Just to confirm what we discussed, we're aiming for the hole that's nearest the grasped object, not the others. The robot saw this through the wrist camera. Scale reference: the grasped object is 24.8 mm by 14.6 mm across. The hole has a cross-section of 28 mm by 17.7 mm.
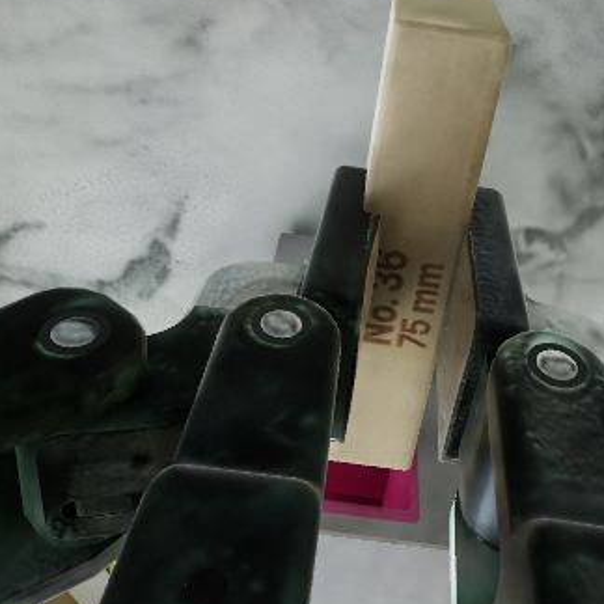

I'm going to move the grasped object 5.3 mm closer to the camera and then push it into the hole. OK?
Not yet. That move goes the wrong way. Shift the grasped object 5.3 mm farther from the camera. Then slide it straight in.

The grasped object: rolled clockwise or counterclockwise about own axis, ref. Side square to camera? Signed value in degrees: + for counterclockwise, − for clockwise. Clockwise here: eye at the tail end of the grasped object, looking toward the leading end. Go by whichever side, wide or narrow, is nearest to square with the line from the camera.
+6

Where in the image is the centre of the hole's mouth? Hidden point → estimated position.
(365, 442)

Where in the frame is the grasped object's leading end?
(370, 412)

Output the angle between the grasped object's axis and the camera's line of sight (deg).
45

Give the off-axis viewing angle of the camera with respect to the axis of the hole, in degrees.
42

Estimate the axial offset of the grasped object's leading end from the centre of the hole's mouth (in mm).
13.8

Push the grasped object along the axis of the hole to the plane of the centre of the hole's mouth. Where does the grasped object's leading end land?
(359, 463)

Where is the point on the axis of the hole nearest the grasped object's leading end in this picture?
(376, 392)
